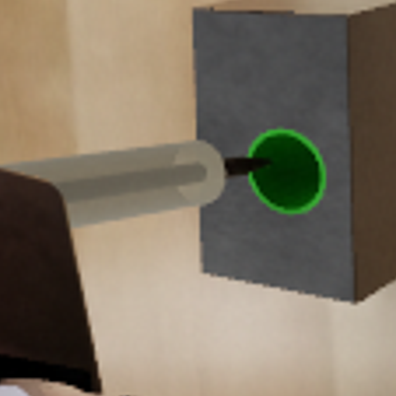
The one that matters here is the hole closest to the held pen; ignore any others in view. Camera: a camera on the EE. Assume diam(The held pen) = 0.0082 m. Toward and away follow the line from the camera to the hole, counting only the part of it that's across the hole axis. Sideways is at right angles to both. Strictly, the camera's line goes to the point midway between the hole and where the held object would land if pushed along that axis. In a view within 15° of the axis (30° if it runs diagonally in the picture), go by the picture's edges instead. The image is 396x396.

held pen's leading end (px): (269, 161)
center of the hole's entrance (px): (285, 171)
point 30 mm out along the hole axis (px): (162, 223)
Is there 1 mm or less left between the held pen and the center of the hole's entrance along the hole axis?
yes
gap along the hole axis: 0.2 mm
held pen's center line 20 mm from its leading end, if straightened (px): (190, 193)
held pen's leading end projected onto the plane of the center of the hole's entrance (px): (270, 161)
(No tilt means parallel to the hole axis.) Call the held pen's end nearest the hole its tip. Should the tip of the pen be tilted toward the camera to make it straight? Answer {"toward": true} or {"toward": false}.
{"toward": false}
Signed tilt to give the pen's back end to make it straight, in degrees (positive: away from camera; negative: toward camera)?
-2°
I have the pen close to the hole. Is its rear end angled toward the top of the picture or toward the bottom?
Top
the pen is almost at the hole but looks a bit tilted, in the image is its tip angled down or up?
its tip is angled down.
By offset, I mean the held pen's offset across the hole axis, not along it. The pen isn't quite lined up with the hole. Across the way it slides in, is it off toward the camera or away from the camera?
away
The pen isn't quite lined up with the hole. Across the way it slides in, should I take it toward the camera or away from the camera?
toward
